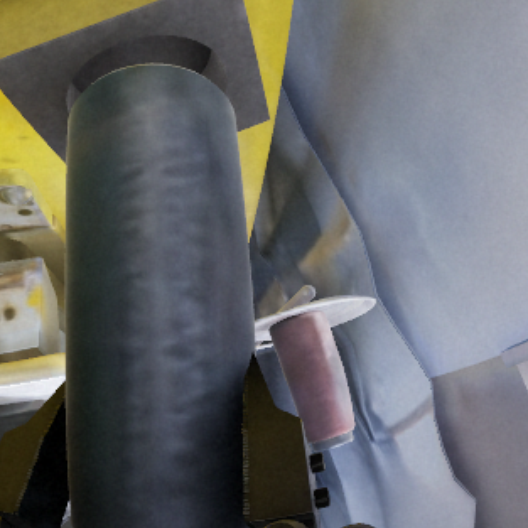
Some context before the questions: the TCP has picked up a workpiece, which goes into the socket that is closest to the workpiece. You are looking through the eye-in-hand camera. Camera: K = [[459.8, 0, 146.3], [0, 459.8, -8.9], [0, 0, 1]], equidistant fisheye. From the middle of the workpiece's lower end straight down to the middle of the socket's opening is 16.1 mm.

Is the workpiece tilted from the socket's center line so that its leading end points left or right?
right

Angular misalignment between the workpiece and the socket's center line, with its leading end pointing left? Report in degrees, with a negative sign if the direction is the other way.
-7.6

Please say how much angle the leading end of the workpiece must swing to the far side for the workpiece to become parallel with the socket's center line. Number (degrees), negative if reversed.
-9.3

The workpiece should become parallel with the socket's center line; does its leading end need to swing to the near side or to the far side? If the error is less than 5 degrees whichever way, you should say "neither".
near side

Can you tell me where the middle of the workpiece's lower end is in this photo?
(152, 124)

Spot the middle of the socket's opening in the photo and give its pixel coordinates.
(148, 97)

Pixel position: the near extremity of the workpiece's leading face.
(139, 62)

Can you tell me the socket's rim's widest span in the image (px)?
163 px

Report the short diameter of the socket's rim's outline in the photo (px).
106 px

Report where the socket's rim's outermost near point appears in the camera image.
(135, 38)

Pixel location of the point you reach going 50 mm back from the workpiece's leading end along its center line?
(155, 217)

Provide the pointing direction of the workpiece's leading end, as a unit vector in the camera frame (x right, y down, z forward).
[-0.01, -0.47, 0.88]

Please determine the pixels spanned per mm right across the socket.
2.1

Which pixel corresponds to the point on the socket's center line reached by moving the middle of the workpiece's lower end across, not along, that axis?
(155, 123)

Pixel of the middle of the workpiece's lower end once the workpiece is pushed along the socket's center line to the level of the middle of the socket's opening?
(145, 97)

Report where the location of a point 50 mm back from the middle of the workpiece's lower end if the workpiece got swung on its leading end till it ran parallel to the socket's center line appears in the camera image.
(175, 223)

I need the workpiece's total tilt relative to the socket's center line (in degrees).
12.0 degrees
